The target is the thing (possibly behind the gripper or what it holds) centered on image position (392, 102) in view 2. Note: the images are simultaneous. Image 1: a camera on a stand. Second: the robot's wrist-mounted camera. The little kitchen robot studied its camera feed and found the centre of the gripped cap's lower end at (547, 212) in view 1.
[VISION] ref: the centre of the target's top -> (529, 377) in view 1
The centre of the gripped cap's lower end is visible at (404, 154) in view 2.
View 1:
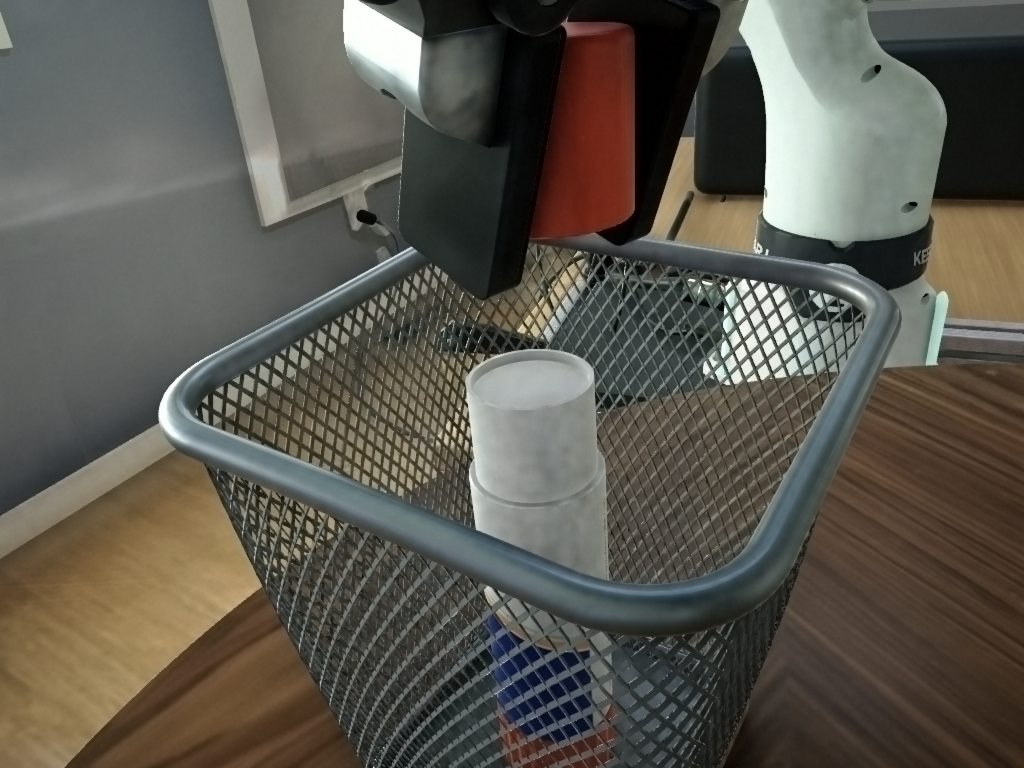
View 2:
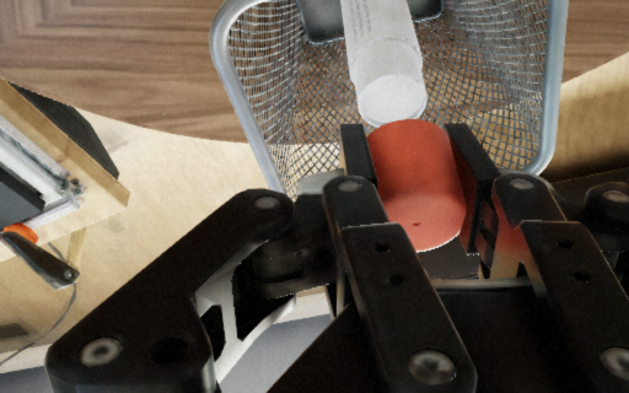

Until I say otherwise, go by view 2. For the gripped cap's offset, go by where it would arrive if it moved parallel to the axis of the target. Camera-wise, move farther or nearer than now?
Farther
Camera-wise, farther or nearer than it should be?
Nearer
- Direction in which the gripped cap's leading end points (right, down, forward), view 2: [-0.02, -0.74, 0.67]
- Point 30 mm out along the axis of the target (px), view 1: (516, 212)
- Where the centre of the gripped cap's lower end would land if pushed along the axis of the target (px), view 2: (391, 88)
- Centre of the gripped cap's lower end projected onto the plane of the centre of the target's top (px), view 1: (558, 385)
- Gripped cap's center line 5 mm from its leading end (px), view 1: (546, 180)
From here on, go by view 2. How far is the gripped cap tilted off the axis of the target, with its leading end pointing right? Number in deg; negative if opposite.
1
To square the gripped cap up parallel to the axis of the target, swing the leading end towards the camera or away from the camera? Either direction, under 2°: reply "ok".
ok
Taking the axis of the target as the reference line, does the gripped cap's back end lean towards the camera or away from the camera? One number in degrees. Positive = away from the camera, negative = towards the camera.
-1
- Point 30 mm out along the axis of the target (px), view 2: (405, 167)
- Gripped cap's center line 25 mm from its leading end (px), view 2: (416, 220)
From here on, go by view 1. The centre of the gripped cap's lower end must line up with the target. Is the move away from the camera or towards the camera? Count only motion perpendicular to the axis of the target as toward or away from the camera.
Away
